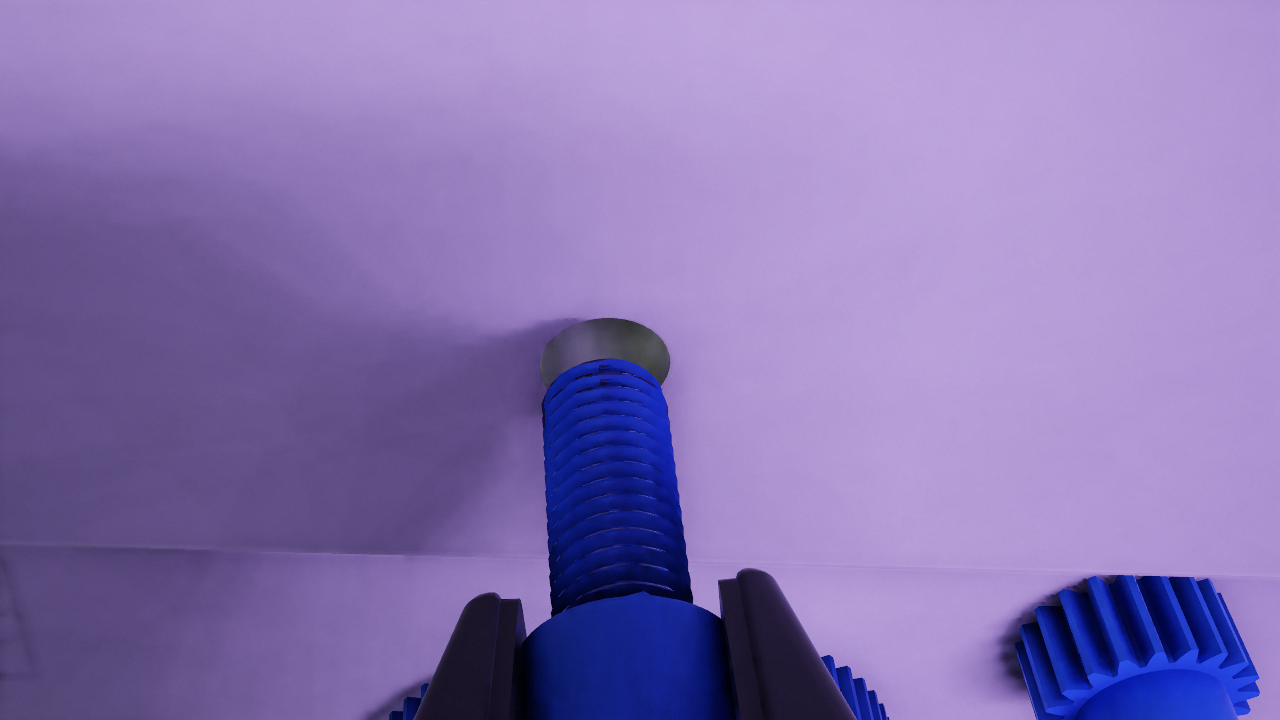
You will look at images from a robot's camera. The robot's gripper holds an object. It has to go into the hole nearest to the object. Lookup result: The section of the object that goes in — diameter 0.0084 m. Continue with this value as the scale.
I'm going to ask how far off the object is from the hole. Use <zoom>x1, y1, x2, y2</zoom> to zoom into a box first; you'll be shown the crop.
<zoom>250, 130, 840, 720</zoom>
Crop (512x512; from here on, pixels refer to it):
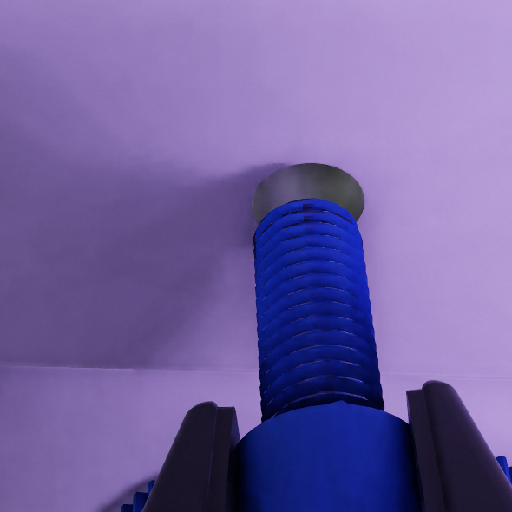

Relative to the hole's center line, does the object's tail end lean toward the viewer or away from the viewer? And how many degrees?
1° toward

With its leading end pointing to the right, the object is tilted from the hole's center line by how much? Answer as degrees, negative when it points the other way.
0

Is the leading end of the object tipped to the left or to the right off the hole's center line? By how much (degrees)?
0°

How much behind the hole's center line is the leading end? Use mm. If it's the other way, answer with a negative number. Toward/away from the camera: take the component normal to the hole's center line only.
-1.9

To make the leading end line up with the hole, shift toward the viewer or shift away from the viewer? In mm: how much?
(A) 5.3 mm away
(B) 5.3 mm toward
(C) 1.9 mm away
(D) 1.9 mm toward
C
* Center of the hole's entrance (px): [308, 205]
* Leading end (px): [307, 237]
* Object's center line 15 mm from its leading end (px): [322, 395]
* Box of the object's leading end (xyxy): [252, 198, 361, 274]
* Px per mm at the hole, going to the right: 12.3
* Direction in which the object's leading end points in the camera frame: [-0.08, -0.69, 0.72]
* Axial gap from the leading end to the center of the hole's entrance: 5.3 mm
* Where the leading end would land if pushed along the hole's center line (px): [303, 189]
